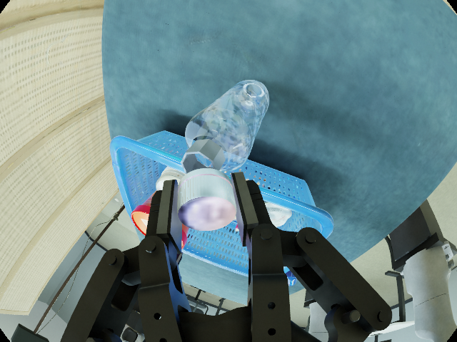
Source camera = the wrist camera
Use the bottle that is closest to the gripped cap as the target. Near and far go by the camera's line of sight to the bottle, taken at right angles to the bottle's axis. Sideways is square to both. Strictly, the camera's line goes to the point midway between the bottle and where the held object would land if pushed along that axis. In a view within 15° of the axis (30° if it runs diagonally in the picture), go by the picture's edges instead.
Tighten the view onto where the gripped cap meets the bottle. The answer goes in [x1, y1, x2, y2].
[160, 140, 270, 250]
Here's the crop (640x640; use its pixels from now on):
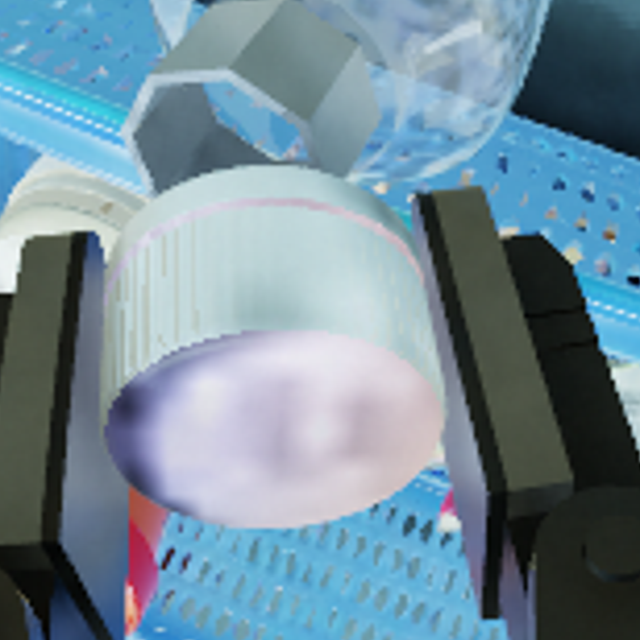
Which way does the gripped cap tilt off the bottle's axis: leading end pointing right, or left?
Left
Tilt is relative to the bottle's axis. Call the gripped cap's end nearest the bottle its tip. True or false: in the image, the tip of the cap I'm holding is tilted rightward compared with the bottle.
False
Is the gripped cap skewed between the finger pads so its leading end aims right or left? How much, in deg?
0 degrees
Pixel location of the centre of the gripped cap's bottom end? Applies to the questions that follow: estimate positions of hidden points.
(263, 285)
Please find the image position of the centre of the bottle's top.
(223, 164)
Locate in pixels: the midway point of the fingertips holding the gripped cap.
(265, 318)
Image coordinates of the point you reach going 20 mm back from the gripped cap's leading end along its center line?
(275, 443)
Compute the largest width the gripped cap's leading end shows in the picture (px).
316 px
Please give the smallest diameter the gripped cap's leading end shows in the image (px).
220 px
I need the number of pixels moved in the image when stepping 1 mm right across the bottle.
8.7
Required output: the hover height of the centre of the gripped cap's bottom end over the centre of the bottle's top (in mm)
16.0 mm
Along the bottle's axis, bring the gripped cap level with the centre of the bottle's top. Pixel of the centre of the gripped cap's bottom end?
(319, 191)
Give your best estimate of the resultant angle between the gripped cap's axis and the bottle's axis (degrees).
25 degrees
